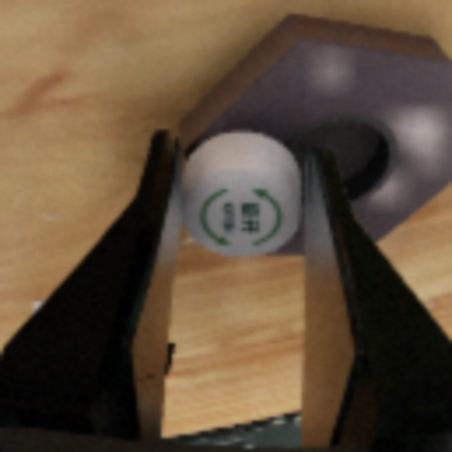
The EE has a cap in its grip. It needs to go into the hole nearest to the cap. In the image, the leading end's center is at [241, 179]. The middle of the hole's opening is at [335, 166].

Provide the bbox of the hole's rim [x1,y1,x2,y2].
[280, 120, 389, 207]

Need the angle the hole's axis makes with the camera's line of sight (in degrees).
44°

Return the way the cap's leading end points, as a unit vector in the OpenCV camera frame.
[0.02, -0.54, 0.84]

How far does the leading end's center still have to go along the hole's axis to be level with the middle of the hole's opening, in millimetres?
4 mm

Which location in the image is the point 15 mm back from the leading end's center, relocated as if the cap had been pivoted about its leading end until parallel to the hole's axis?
[251, 219]

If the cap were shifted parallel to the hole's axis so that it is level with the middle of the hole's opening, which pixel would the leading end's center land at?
[239, 169]

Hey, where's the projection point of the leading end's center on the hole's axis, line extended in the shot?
[339, 175]

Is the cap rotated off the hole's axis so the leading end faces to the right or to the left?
Right

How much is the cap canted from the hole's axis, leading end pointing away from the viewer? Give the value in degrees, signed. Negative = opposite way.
6

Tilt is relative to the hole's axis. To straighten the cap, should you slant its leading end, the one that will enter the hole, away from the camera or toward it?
toward

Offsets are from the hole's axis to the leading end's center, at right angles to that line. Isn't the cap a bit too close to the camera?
Yes
